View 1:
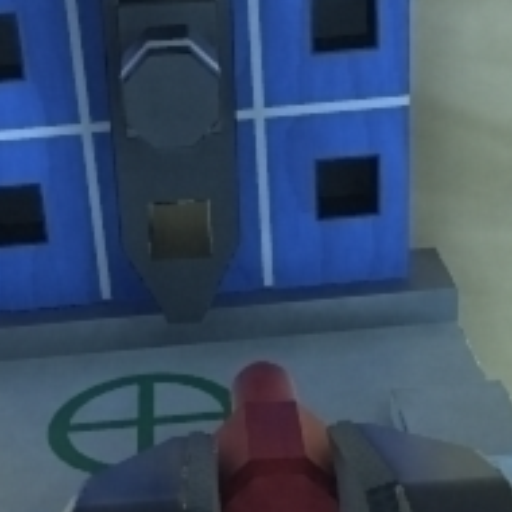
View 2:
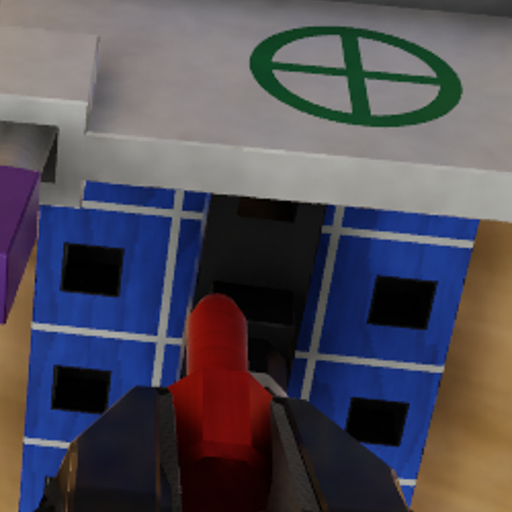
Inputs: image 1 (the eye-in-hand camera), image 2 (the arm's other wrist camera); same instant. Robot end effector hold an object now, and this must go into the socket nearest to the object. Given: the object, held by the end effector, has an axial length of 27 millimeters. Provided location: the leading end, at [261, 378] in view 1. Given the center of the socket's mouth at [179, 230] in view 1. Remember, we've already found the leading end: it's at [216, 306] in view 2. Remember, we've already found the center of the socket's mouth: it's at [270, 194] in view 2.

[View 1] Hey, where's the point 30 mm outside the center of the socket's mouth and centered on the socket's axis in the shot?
[185, 343]
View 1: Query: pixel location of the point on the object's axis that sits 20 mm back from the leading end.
[274, 479]
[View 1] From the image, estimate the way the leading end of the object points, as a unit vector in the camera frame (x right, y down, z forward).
[0.01, -0.39, 0.92]
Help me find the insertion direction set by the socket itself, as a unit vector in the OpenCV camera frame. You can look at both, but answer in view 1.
[-0.01, -0.44, 0.90]
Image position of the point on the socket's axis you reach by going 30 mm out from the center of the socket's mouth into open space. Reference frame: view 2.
[277, 338]
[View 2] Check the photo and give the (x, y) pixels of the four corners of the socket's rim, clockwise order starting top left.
[245, 165], [304, 173], [294, 223], [236, 215]
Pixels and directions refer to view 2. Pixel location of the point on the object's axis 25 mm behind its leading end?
[218, 476]
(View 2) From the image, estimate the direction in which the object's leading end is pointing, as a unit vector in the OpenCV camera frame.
[0.06, -0.54, 0.84]
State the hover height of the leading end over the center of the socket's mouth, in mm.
31.0 mm
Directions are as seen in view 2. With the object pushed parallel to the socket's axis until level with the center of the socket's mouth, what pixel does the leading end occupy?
[217, 161]
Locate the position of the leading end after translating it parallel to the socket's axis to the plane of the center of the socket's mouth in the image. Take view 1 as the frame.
[241, 257]
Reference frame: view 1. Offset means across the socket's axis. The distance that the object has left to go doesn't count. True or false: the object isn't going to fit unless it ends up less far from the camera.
True
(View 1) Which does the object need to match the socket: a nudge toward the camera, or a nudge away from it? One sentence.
It needs a nudge toward the camera.
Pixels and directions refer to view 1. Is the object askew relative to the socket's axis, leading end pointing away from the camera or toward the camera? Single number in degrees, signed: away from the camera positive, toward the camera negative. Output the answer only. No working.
3.7
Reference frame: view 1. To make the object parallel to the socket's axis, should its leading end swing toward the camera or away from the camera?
toward
